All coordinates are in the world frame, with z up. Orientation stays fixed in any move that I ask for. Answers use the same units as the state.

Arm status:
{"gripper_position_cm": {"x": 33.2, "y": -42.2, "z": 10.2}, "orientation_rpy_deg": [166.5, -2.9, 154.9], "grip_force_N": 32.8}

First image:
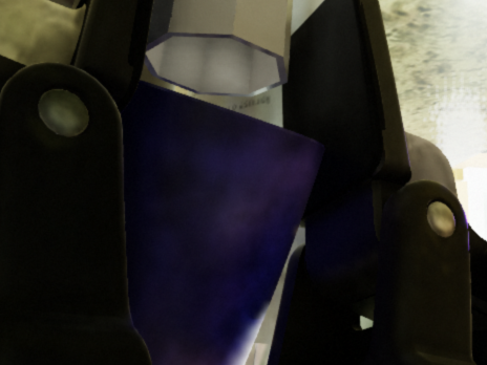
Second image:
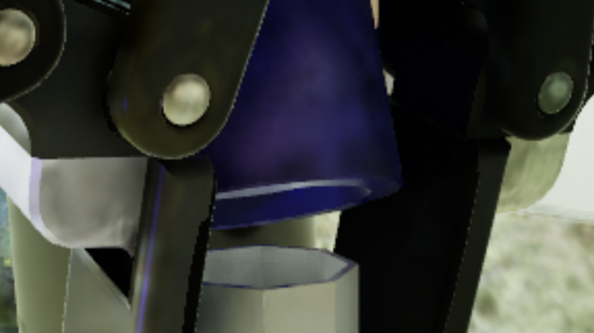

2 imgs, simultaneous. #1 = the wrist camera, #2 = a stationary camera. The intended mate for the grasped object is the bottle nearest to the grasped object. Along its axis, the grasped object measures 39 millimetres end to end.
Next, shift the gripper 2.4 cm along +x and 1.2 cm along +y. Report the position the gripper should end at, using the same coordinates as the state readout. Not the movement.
{"x": 35.6, "y": -41.0, "z": 10.2}
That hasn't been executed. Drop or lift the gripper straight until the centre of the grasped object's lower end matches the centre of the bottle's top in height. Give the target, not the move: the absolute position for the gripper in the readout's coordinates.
{"x": 33.2, "y": -42.2, "z": 9.5}
